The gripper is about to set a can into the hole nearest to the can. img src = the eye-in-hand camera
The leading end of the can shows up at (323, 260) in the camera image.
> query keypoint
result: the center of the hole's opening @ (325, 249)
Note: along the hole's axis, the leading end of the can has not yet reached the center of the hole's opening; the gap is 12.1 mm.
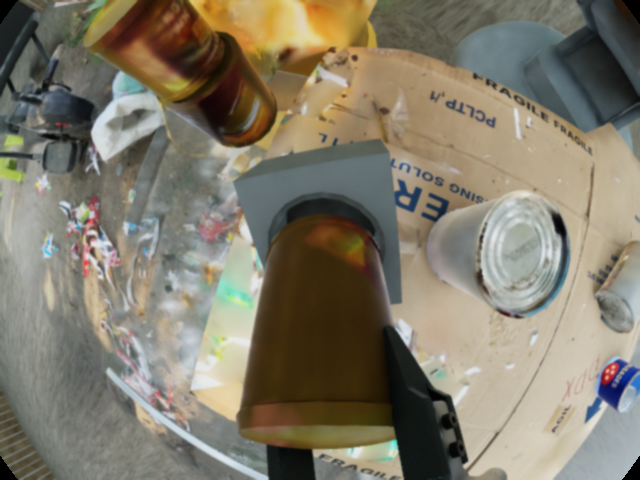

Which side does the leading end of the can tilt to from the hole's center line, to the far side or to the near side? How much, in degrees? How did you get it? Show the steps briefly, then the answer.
Leading end at (323, 260)
50 mm back along its center line: (324, 328)
If it were straight, that would be at (311, 317)
The difference has a component of 8.9 px to the far side
At about 1.35 px/mm, that's 8.9 / 1.35 = 6.6 mm
Its tail end leans asin(6.6 / 50) = 8° that way, so its leading end points to the near side
Answer: 8° to the near side
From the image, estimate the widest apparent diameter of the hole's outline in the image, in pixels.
107
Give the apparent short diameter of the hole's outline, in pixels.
91
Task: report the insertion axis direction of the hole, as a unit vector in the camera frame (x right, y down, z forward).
[0.13, -0.49, 0.86]
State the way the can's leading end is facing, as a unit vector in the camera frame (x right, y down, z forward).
[0.00, -0.62, 0.78]
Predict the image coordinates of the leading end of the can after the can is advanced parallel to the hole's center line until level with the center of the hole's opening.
(325, 250)
